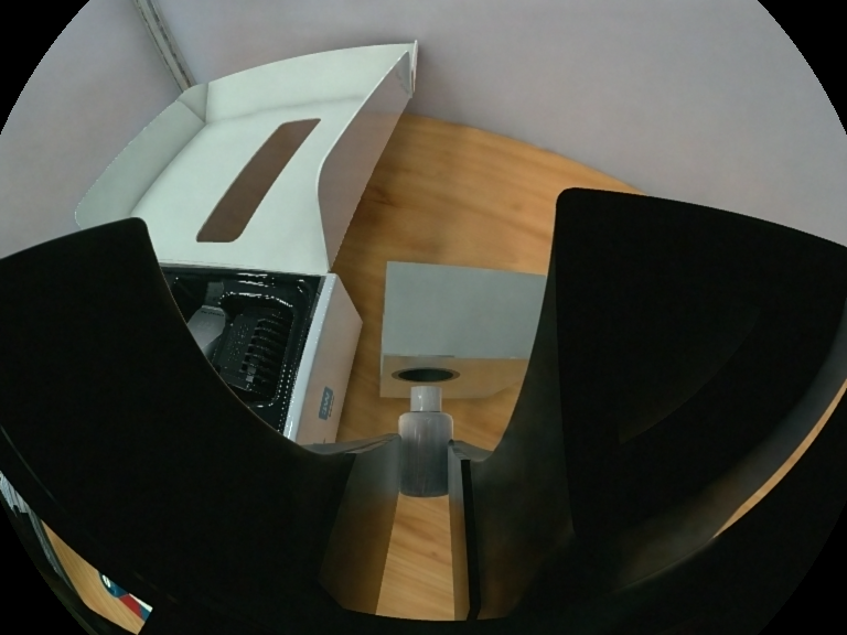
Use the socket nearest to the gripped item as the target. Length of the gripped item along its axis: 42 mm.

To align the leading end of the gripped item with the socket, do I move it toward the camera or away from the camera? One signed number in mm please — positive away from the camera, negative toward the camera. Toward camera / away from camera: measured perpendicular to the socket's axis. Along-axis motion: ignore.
4.0
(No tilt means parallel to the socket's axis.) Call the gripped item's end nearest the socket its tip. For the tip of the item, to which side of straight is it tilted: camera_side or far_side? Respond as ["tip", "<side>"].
["tip", "camera_side"]
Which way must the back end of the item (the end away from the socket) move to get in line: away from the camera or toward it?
Toward it
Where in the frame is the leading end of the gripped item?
[426, 387]
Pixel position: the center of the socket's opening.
[425, 375]
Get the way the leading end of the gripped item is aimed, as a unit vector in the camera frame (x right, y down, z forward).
[0.01, -0.94, 0.34]
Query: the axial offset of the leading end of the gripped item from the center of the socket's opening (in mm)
5.7 mm
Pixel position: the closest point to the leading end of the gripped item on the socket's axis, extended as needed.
[426, 389]
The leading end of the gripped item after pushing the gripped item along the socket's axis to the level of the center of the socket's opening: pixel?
[425, 373]
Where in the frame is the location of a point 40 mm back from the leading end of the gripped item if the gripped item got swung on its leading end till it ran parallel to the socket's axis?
[427, 491]
